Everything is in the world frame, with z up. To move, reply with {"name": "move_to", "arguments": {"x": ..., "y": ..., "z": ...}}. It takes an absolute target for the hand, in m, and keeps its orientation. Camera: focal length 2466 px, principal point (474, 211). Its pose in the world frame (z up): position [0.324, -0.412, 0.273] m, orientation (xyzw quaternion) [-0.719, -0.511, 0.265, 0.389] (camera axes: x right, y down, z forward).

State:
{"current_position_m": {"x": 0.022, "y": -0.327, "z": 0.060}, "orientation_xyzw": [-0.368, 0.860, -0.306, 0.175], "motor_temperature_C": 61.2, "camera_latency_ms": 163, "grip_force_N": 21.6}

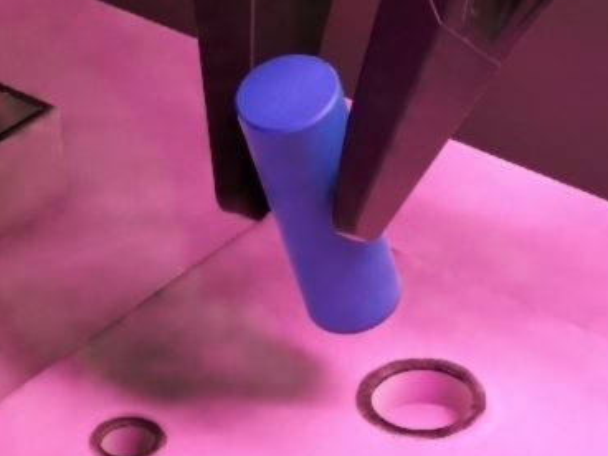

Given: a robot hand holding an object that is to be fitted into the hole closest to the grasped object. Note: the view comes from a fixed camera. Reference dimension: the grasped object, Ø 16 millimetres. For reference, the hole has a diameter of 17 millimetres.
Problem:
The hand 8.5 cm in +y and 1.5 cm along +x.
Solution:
{"name": "move_to", "arguments": {"x": 0.037, "y": -0.242, "z": 0.060}}
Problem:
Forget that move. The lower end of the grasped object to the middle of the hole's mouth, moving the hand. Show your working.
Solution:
Now at {"x": 0.022, "y": -0.327, "z": 0.060}
Move by {"x": 0.004, "y": 0.011, "z": -0.021}
x: 0.022 + 0.004 = 0.026
y: -0.327 + 0.011 = -0.316
z: 0.060 - 0.021 = 0.039
Answer: {"name": "move_to", "arguments": {"x": 0.026, "y": -0.316, "z": 0.039}}
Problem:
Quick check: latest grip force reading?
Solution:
21.6 N
